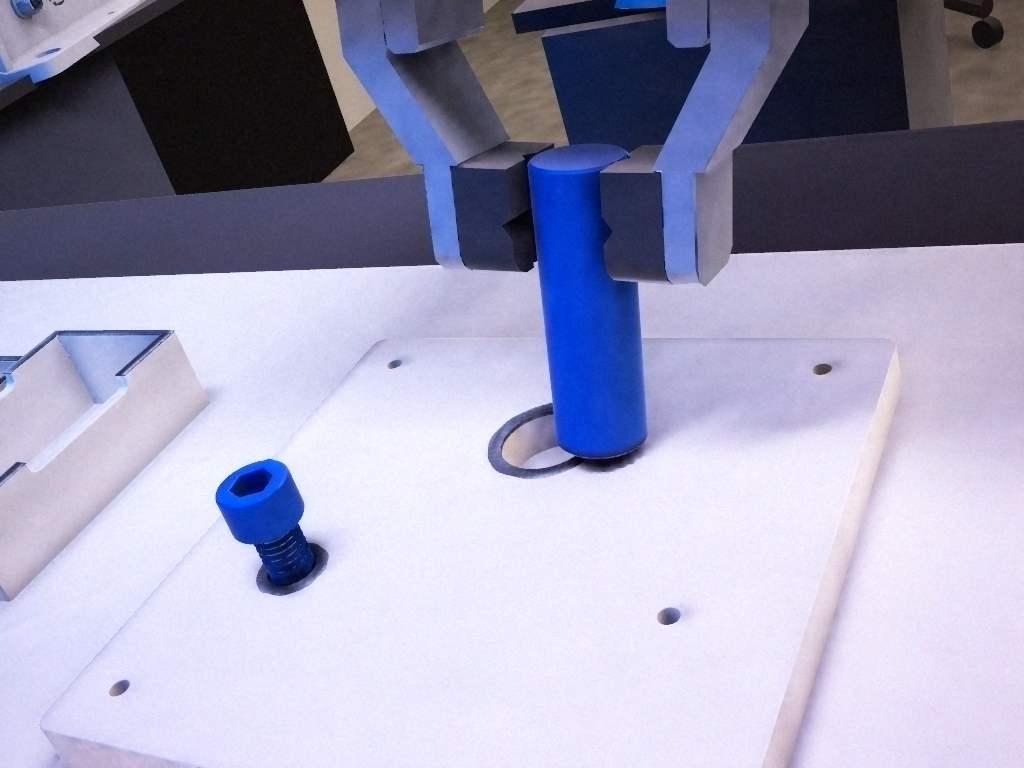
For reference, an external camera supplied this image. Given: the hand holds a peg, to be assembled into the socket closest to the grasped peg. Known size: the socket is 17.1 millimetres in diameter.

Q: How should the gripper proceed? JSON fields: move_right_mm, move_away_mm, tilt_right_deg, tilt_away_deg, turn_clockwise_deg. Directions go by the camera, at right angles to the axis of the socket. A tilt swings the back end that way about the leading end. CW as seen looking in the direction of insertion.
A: {"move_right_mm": -9.3, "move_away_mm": 7.3, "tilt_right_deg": -10, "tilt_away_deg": -5, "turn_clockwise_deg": 0}

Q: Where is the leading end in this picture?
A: (602, 437)

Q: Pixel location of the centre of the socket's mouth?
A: (547, 438)

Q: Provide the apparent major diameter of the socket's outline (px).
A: 96 px

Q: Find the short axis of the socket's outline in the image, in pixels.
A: 53 px

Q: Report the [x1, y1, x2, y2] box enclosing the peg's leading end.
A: [556, 416, 647, 460]

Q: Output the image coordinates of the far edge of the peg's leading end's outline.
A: (594, 417)

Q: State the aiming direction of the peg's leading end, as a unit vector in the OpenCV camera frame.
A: [0.11, 0.90, 0.43]

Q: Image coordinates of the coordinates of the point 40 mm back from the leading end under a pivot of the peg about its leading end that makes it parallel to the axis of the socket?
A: (542, 231)

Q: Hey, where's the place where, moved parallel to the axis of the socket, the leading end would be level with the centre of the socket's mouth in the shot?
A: (604, 446)
